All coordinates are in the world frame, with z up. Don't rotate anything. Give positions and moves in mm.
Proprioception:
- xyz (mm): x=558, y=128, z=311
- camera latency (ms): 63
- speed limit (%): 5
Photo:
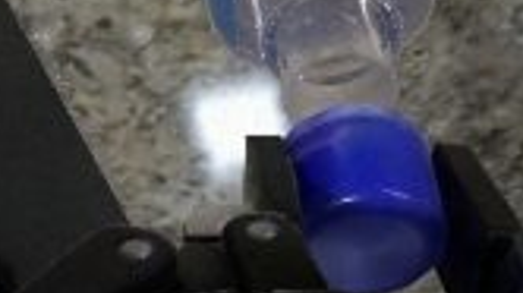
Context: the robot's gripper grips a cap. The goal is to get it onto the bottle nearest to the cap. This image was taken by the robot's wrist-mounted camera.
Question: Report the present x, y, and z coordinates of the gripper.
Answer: x=558, y=128, z=311

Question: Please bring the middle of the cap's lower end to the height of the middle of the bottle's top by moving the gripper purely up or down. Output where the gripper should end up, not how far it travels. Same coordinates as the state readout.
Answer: x=558, y=128, z=294

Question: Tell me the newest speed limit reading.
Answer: 5%
